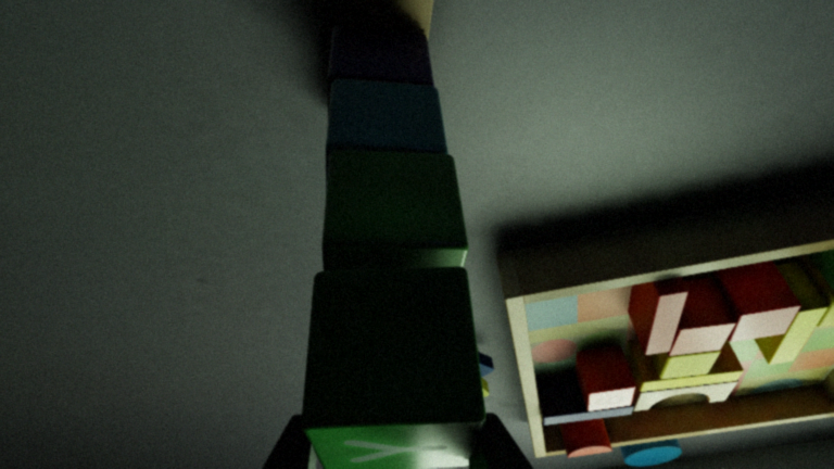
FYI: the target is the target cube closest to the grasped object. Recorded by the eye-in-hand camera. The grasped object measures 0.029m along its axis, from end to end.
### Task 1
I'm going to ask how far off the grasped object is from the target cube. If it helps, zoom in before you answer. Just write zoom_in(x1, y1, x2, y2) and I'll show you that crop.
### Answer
zoom_in(270, 169, 570, 469)
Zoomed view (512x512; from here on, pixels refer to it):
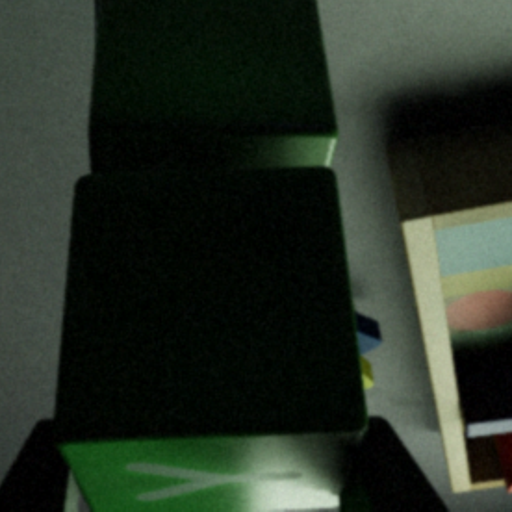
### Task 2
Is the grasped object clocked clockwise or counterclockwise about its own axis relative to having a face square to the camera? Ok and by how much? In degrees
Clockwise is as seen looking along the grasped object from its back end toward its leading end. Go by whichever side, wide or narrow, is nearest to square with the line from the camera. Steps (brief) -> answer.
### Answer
Across its leading end, its midline runs from (90, 237) to (327, 227)
Square to the camera, that would run from (90, 236) to (327, 228)
So it's rolled about 1° counterclockwise
Final answer: 1° counterclockwise
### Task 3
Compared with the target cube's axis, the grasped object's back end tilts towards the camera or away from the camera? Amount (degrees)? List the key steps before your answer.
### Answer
If it were straight, the grasped object would be seen about 56° from end-on
It's seen about 60° from end-on
Its back end leans 60 - 56 = 4° away from the camera, so its leading end points towards the camera
Final answer: 4° away
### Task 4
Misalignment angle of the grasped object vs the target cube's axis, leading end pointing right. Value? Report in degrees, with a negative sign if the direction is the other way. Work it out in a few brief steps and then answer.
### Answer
Leading end at (209, 232)
20 mm back along its center line: (213, 391)
If it were straight, that would be at (214, 386)
The difference has a component of 1.6 px left
At about 9.2 px/mm, that's 1.6 / 9.2 = 0.2 mm
Its back end leans asin(0.2 / 20) = 1° that way, so its leading end points right
Final answer: 1
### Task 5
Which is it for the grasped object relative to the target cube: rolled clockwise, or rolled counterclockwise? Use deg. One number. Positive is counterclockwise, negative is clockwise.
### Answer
5
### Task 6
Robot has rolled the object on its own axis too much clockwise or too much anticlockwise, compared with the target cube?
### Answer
anticlockwise
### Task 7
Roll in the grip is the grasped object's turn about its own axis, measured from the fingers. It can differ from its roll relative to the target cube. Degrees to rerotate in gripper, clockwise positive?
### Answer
+5°
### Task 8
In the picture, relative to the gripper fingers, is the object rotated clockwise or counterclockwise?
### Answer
It's rotated counterclockwise.
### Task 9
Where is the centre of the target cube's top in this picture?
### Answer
(208, 205)
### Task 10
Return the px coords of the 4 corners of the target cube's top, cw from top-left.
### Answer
(85, 126), (343, 131), (307, 268), (94, 268)
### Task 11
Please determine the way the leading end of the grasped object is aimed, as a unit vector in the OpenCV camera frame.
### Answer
[-0.05, -0.79, 0.61]
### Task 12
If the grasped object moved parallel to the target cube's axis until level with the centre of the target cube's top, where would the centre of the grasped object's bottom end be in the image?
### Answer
(208, 207)
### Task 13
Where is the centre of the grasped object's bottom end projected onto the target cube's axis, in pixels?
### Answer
(209, 230)
